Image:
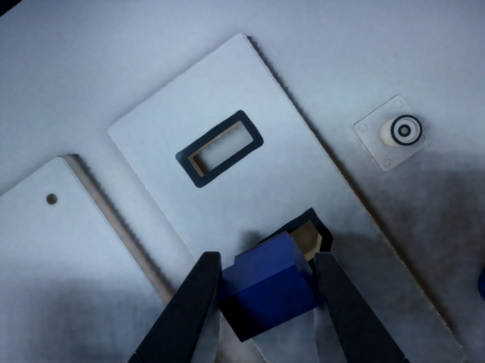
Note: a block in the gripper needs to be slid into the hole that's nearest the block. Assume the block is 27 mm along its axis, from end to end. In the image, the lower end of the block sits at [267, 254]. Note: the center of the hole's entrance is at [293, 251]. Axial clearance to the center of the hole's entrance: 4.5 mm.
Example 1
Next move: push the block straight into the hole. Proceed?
Not yet. Tilt the block's back end 14° toward the top of the picture, pivoting on its leading end. Shift the block 7.7 mm right. Then guide it straight in.
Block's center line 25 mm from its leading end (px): [267, 300]
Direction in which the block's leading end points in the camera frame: [0.05, -0.28, 0.96]
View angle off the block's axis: 25°
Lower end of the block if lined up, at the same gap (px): [294, 254]
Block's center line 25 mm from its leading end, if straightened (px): [265, 276]
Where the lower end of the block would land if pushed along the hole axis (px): [267, 251]
